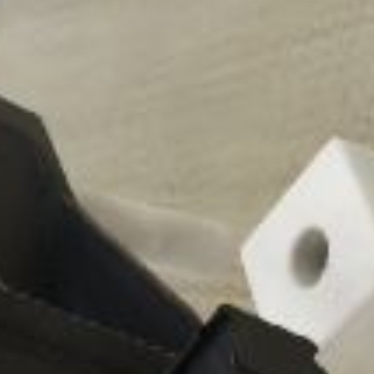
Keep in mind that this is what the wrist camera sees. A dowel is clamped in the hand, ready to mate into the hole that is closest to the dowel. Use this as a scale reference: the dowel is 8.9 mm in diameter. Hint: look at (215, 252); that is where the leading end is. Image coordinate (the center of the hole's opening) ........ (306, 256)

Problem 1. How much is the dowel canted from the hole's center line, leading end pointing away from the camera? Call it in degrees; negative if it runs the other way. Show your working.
If it were straight, the dowel would be seen about 58° from end-on
It's seen about 47° from end-on
Its back end leans 58 - 47 = 11° closer to the camera, so its leading end points farther from the camera
Final answer: 11
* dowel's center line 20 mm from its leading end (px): (118, 229)
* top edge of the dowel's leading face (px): (221, 224)
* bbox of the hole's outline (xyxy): [286, 225, 326, 288]
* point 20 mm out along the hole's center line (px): (204, 229)
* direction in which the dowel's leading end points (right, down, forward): [0.70, 0.32, 0.64]
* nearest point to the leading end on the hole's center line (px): (228, 236)
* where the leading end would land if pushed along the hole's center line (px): (293, 271)
